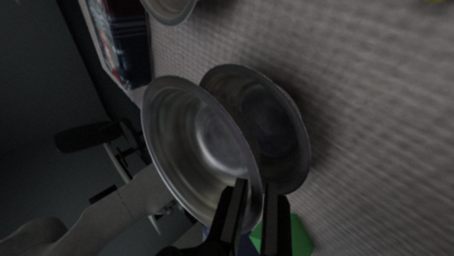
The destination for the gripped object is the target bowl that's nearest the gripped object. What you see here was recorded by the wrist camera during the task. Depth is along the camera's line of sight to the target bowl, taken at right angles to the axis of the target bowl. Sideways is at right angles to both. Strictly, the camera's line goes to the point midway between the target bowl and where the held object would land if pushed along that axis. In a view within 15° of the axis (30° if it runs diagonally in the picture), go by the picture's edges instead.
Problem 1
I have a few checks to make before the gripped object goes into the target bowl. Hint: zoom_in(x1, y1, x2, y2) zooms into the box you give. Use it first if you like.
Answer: zoom_in(150, 40, 350, 240)
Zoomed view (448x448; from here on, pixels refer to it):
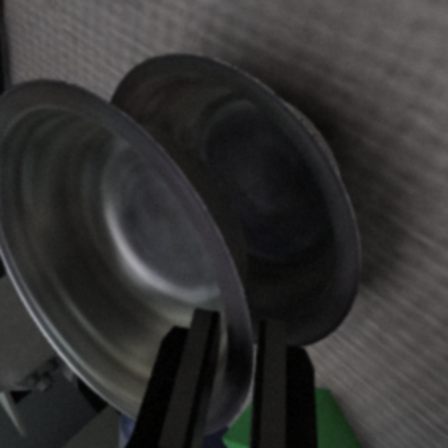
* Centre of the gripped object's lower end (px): (166, 221)
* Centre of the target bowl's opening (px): (202, 214)
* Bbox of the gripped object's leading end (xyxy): [109, 141, 238, 295]
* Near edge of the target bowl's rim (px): (301, 151)
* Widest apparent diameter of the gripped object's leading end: 167 px
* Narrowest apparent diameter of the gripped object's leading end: 110 px
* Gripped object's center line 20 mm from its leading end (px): (134, 242)
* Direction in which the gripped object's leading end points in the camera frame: [0.63, -0.36, 0.69]
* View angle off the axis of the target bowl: 53.2 degrees
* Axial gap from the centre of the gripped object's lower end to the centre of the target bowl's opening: 11 mm
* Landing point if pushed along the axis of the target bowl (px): (184, 210)

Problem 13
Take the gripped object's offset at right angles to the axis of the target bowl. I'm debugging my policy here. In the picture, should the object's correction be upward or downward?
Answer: Downward

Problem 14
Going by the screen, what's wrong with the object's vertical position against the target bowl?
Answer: It's high

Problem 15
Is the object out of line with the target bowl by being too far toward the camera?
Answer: No

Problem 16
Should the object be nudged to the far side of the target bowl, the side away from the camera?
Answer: No

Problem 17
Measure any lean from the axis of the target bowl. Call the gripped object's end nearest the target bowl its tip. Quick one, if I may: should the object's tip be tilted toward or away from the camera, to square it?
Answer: Toward
